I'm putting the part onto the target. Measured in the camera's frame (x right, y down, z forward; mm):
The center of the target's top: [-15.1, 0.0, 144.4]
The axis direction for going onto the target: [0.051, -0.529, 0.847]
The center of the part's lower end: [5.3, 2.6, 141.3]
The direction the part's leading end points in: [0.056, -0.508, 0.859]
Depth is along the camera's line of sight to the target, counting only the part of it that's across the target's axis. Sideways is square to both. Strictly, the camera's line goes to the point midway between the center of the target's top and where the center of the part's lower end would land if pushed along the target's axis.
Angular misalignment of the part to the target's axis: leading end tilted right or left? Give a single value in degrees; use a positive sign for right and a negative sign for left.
0
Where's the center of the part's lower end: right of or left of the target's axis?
right
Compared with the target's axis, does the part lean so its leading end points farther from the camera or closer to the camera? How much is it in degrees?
1° farther
